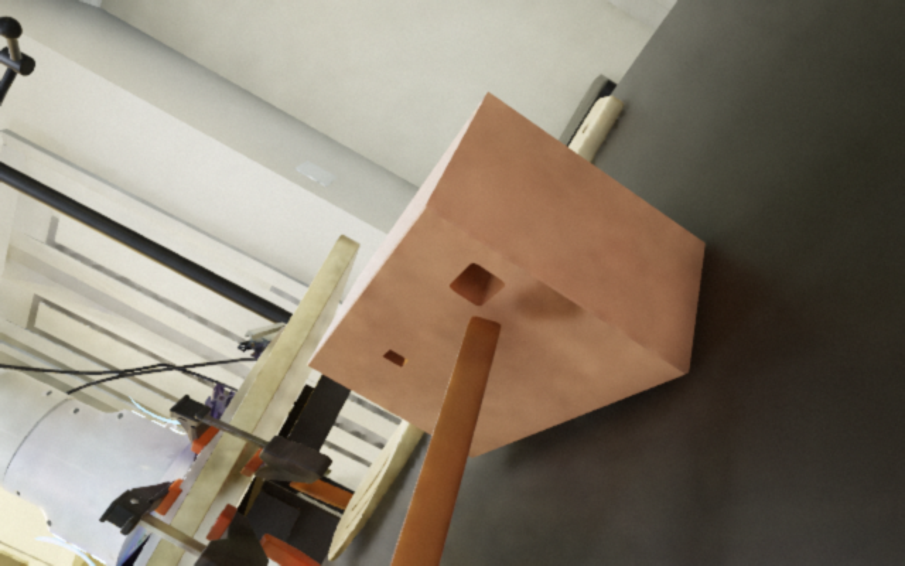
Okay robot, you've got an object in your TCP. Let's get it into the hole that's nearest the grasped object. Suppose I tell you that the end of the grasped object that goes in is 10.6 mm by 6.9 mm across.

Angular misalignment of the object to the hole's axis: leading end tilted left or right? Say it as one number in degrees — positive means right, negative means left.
-5
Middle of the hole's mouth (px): (476, 285)
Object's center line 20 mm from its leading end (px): (461, 416)
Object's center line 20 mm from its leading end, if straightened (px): (451, 411)
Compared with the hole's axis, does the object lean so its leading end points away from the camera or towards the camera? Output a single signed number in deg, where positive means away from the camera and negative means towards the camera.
-1
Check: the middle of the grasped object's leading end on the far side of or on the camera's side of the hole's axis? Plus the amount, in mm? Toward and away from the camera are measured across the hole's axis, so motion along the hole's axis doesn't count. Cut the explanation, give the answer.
7 mm to the far side
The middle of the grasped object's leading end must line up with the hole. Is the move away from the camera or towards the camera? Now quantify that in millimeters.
7 mm towards
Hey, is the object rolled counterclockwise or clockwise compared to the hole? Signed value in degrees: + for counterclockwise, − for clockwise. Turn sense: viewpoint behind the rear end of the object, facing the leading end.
23
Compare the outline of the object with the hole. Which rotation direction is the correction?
Clockwise
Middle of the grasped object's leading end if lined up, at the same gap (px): (470, 299)
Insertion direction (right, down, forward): [0.34, -0.74, 0.57]
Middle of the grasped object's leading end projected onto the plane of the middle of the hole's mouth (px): (490, 311)
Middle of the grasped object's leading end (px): (485, 325)
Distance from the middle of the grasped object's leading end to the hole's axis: 8 mm
